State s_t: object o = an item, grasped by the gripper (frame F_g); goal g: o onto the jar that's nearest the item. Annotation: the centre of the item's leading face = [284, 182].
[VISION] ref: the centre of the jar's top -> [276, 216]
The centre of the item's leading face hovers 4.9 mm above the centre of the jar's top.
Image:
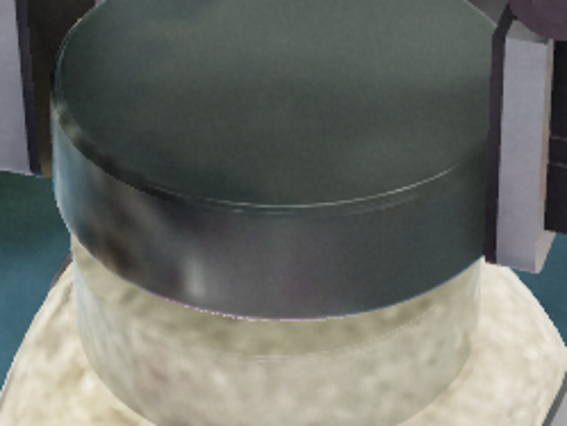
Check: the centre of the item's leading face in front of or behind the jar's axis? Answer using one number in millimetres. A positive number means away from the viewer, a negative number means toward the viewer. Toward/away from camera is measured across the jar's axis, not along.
1

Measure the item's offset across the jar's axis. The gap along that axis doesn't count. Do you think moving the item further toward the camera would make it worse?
No

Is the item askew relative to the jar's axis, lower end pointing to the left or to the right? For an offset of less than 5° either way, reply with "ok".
ok

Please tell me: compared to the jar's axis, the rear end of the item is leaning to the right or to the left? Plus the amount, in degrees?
right, 1°

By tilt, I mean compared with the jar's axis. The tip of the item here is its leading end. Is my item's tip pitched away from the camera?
No.

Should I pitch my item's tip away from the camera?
Yes.

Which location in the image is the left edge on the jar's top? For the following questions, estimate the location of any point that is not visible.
[68, 218]

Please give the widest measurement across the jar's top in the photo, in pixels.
414 px

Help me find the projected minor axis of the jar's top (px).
272 px

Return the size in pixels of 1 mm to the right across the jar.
7.6

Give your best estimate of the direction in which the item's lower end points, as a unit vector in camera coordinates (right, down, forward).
[0.01, 0.82, 0.57]

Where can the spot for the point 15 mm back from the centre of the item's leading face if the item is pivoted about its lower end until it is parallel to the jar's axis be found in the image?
[283, 93]

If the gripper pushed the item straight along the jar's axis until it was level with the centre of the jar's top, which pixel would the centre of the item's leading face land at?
[284, 210]

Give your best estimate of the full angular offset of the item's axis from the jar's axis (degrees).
5°
